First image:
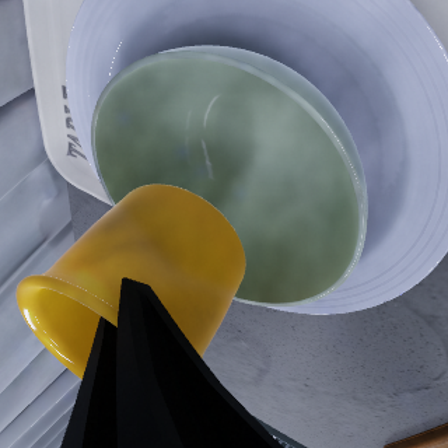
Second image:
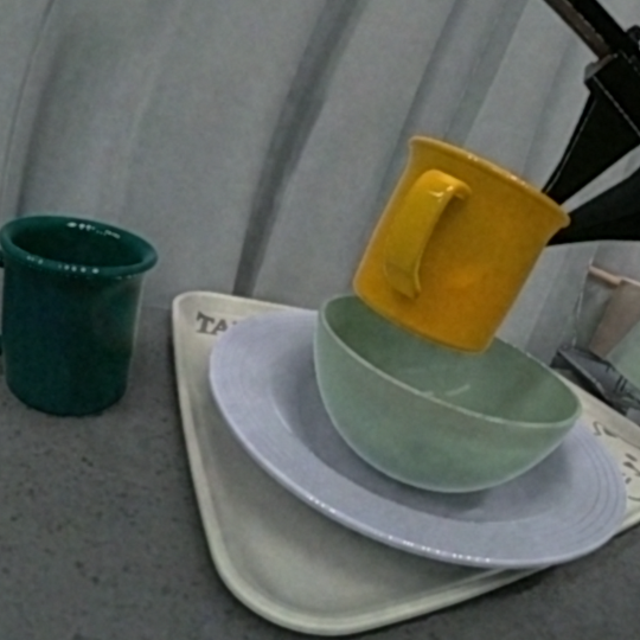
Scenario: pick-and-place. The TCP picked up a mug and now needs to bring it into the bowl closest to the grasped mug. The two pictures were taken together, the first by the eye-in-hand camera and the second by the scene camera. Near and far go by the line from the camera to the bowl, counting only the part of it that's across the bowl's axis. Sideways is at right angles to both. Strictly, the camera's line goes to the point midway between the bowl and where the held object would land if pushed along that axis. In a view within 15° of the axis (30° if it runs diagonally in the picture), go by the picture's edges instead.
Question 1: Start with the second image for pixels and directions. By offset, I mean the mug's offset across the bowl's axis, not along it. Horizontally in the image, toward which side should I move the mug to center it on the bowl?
The right.
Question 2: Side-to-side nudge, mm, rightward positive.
21.5 mm
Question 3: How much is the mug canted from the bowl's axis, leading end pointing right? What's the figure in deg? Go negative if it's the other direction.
-6
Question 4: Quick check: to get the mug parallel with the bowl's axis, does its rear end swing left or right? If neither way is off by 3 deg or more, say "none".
left
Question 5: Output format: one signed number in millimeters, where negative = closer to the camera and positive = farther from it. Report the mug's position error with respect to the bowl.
-11.1
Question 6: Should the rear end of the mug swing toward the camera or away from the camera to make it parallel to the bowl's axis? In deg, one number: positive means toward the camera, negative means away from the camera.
1
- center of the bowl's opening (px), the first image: [210, 201]
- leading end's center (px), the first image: [180, 243]
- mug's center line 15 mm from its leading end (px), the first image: [164, 263]
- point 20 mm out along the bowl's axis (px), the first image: [188, 229]
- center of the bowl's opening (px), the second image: [454, 350]
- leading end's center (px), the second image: [419, 316]
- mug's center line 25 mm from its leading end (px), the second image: [444, 268]
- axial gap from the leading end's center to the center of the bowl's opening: 11.6 mm
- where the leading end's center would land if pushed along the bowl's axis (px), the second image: [410, 339]
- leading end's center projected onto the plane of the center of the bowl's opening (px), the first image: [192, 228]
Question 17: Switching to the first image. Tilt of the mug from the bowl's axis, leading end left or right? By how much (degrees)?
left, 1 deg
